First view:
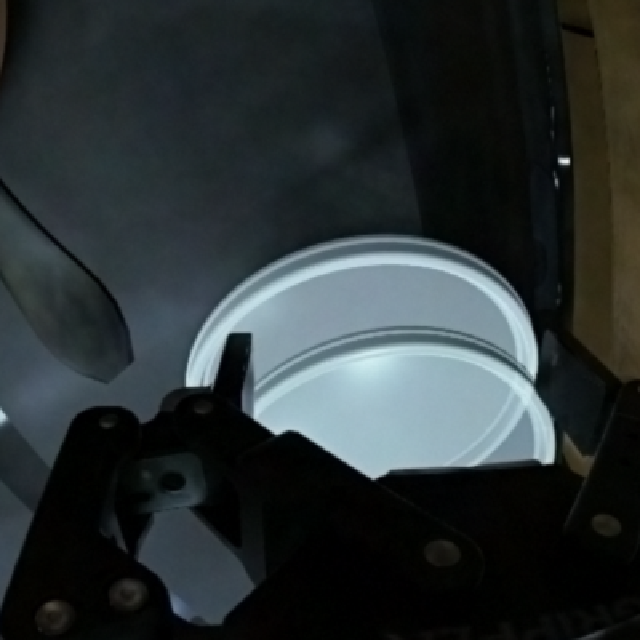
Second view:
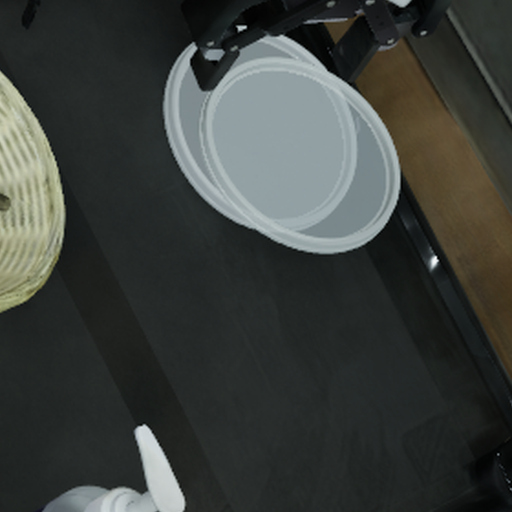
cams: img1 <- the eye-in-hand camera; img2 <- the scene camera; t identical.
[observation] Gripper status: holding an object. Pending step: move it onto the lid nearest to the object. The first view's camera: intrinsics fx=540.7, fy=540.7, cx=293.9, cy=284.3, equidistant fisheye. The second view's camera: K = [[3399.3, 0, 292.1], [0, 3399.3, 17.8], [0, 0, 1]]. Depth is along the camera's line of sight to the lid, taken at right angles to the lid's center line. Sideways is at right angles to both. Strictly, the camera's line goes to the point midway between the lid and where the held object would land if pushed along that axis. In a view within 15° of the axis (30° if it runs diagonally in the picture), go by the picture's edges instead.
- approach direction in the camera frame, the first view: [-0.05, -0.54, 0.84]
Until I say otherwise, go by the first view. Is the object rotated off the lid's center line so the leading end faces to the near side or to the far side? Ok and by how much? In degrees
far side, 10 degrees
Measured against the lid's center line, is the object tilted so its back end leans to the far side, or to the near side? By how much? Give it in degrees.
near side, 10 degrees
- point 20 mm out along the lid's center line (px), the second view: (285, 110)
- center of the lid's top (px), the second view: (266, 124)
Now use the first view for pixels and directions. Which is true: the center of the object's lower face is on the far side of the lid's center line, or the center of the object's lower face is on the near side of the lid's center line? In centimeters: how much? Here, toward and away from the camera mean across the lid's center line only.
far side, 2.4 cm
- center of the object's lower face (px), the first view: (387, 479)
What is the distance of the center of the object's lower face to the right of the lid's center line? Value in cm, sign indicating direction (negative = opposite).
0.1
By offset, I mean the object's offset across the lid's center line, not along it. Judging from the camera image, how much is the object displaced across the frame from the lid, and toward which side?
1 mm toward the right
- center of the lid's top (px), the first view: (369, 410)
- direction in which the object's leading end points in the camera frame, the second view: [-0.45, 0.54, 0.71]
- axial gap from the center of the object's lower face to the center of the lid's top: 1.1 cm
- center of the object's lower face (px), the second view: (298, 156)
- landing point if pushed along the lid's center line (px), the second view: (287, 164)
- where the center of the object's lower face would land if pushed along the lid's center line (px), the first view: (381, 454)
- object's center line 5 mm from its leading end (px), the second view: (302, 151)
